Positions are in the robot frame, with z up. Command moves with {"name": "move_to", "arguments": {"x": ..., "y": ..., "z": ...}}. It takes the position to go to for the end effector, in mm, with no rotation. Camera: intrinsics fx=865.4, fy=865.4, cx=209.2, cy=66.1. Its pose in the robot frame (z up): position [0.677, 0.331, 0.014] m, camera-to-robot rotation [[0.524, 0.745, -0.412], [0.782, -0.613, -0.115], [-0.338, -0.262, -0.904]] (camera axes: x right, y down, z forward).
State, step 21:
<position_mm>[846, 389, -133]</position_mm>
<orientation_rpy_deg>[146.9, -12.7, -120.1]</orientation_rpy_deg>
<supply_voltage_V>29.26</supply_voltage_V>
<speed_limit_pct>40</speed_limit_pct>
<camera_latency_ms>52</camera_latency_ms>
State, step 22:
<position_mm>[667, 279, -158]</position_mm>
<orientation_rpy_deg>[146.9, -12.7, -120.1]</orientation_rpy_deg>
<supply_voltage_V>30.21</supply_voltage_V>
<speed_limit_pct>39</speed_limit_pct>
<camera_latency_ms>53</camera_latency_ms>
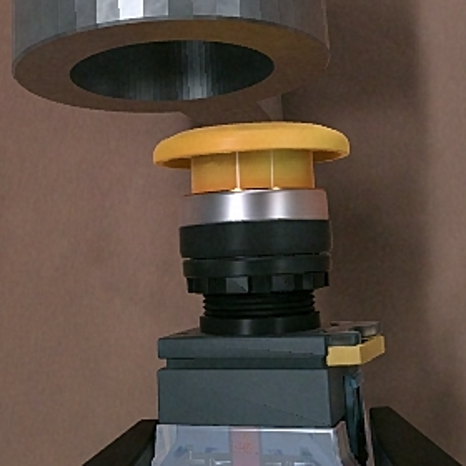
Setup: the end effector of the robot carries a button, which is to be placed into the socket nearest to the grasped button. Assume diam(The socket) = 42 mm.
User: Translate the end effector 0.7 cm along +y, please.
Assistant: {"name": "move_to", "arguments": {"x": 667, "y": 286, "z": -158}}

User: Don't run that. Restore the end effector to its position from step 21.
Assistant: {"name": "move_to", "arguments": {"x": 846, "y": 389, "z": -133}}
